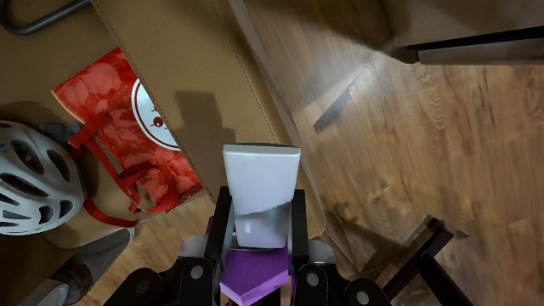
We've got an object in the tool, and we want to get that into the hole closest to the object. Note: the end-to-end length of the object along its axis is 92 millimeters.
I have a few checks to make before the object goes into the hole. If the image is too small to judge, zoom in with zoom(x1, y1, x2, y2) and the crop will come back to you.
zoom(160, 120, 330, 290)
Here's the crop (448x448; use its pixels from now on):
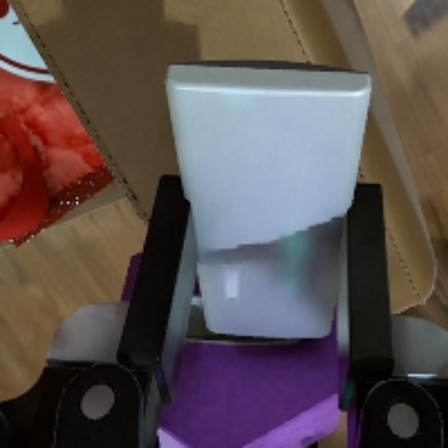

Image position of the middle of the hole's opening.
(229, 318)

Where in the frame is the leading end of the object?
(268, 324)

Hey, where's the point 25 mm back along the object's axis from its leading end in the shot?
(268, 278)

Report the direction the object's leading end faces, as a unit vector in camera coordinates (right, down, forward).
[-0.03, 0.70, 0.71]

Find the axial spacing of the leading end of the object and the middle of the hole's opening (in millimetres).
5

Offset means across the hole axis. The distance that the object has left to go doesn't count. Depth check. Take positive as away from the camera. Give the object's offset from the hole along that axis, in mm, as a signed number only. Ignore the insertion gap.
-5

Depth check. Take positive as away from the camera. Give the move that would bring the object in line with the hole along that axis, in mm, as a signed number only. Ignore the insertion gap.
+5

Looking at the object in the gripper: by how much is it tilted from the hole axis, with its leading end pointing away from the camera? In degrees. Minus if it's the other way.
0
